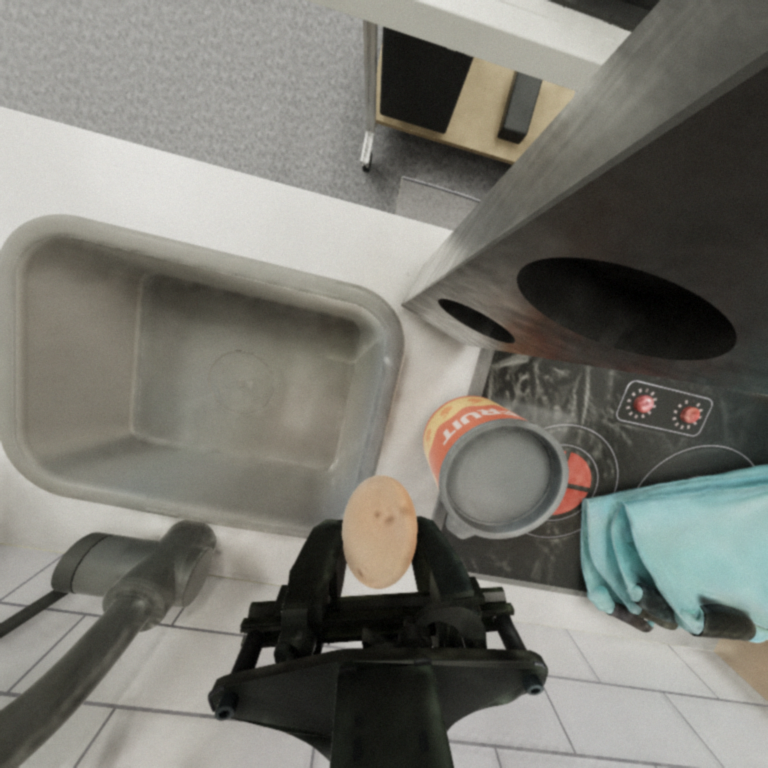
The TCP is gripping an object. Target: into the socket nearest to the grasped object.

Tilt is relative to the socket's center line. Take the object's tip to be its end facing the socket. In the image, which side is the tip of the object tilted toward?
Left
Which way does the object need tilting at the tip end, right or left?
Right
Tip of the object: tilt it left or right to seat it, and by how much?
Right by 27.2°
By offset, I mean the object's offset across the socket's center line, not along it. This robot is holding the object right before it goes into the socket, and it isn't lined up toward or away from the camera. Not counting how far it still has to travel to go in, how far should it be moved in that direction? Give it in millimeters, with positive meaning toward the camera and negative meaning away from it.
+12.4 mm
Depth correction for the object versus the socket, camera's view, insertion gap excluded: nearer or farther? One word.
nearer
